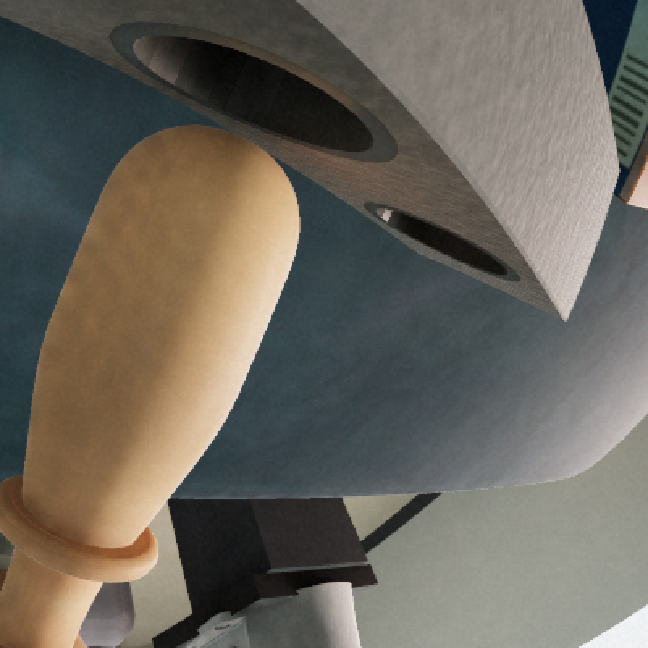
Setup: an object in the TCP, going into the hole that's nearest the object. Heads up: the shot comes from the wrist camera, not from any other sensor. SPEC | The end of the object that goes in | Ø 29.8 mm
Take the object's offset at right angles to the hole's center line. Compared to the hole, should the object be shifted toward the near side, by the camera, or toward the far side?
Toward the near side, 19 mm.

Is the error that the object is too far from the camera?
Yes

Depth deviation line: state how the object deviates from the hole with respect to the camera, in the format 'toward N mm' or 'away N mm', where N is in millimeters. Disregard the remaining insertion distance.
away 19 mm

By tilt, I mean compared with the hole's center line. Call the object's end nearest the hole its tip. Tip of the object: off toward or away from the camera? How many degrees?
Away, 12°
